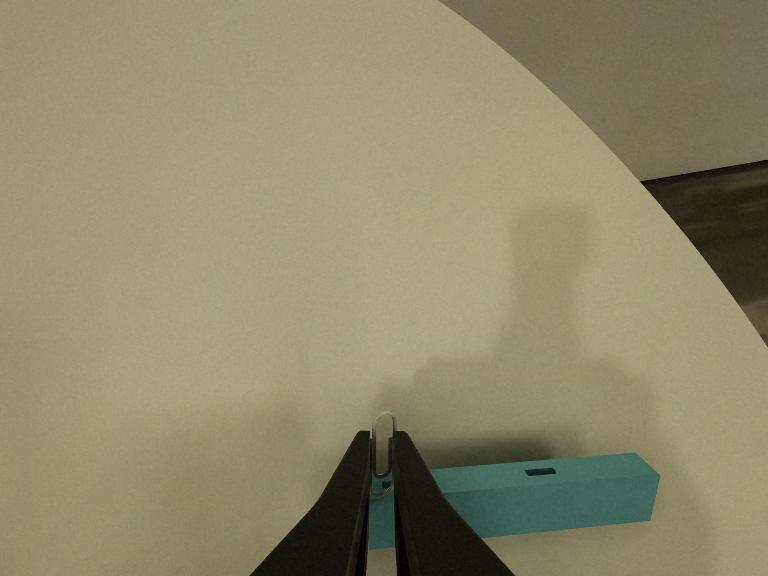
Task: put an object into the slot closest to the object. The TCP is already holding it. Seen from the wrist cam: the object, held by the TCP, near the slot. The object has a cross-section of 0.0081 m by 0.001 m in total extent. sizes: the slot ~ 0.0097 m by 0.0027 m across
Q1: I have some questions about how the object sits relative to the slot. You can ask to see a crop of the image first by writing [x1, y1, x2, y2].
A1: [290, 370, 470, 550]
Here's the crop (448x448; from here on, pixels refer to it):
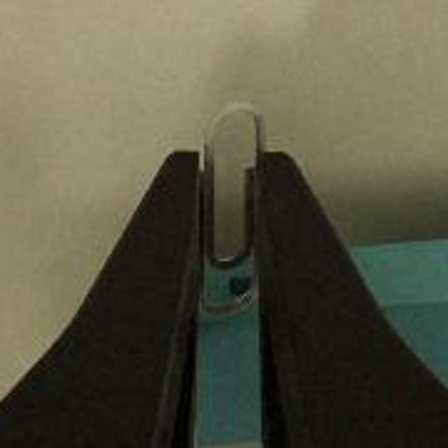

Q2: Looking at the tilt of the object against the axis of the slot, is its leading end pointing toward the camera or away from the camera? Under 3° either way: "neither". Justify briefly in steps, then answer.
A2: If it were straight, the object would be seen about 46° from end-on
It's seen about 41° from end-on
Its tail end leans 46 - 41 = 5° toward the camera, so its leading end points away from the camera
Answer: Away

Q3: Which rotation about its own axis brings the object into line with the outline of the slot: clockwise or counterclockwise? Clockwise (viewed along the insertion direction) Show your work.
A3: Across its leading end, its midline runs from (204, 320) to (252, 307)
Matched to the slot, that would run from (203, 316) to (254, 312)
So it's rolled about 12° counterclockwise
Answer: Clockwise

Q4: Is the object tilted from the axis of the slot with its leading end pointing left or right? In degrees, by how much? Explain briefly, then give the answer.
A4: Leading end at (228, 314)
20 mm back along its center line: (229, 174)
If it were straight, that would be at (228, 163)
The difference has a component of 1.6 px right
At about 9.29 px/mm, that's 1.6 / 9.29 = 0.2 mm
Its tail end leans asin(0.2 / 20) = 1° that way, so its leading end points left
Answer: Left, 1°

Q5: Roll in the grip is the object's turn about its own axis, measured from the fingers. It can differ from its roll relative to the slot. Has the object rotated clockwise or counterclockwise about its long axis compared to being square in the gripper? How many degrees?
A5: Counterclockwise, 18°

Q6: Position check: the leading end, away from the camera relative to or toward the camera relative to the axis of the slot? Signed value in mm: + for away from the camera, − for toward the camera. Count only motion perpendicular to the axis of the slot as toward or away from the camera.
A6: -6.1
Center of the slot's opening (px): (268, 283)
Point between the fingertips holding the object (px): (229, 196)
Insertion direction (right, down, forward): [0.00, 0.96, 0.27]
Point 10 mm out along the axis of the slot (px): (269, 213)
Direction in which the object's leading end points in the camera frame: [-0.01, 0.93, 0.35]
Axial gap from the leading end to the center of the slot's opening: 1.2 mm
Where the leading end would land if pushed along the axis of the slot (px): (228, 322)
